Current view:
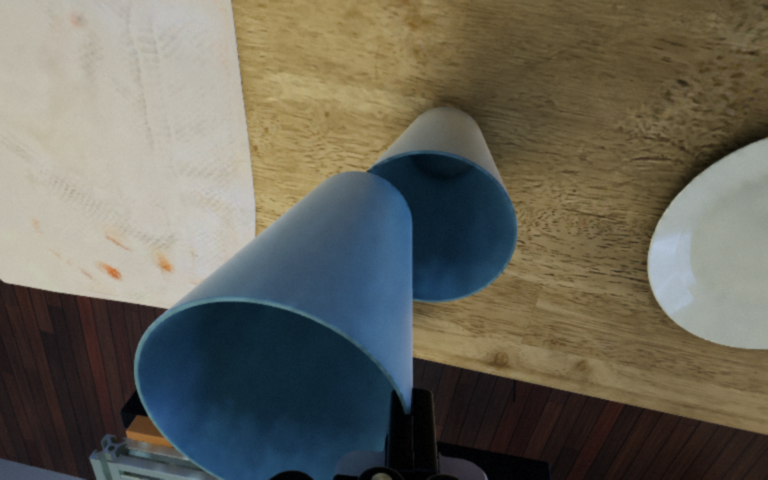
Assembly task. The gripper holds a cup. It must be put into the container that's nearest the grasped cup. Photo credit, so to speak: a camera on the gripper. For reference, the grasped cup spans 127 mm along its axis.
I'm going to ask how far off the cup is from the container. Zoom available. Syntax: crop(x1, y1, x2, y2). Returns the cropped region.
crop(180, 20, 640, 480)
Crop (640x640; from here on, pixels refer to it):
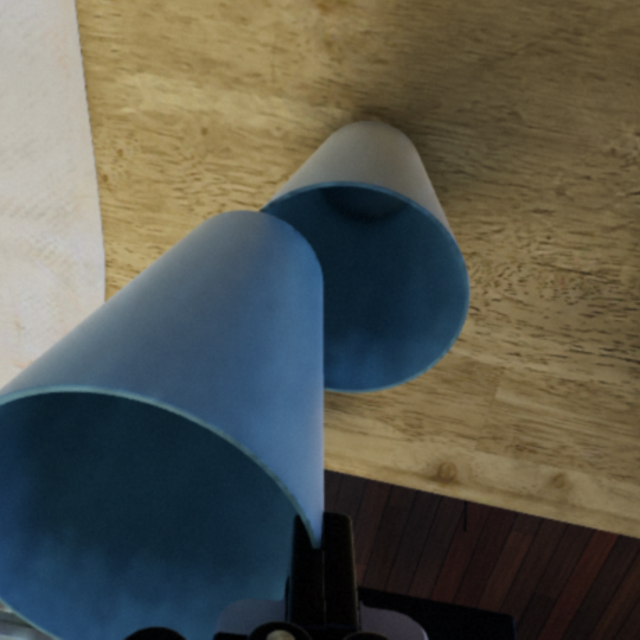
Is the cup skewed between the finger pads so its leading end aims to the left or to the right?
Right
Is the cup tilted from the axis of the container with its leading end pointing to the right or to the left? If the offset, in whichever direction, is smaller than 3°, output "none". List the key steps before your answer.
Leading end at x=251, y=275
50 mm back along its center line: x=215, y=352
If it were straight, that would be at x=218, y=353
The difference has a component of 3.4 px to the left
At about 3.27 px/mm, that's 3.4 / 3.27 = 1.0 mm
Its tail end leans asin(1.0 / 50) = 1° that way, so its leading end points to the right
Answer: none
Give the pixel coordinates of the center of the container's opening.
x=344, y=296
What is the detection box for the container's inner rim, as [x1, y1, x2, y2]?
[230, 186, 464, 390]
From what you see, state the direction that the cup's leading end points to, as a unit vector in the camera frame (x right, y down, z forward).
[0.18, -0.50, 0.84]
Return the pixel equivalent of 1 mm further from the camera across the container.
2.4
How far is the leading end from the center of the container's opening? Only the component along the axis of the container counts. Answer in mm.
1.4 mm
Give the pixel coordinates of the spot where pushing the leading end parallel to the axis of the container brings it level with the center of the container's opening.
x=251, y=273
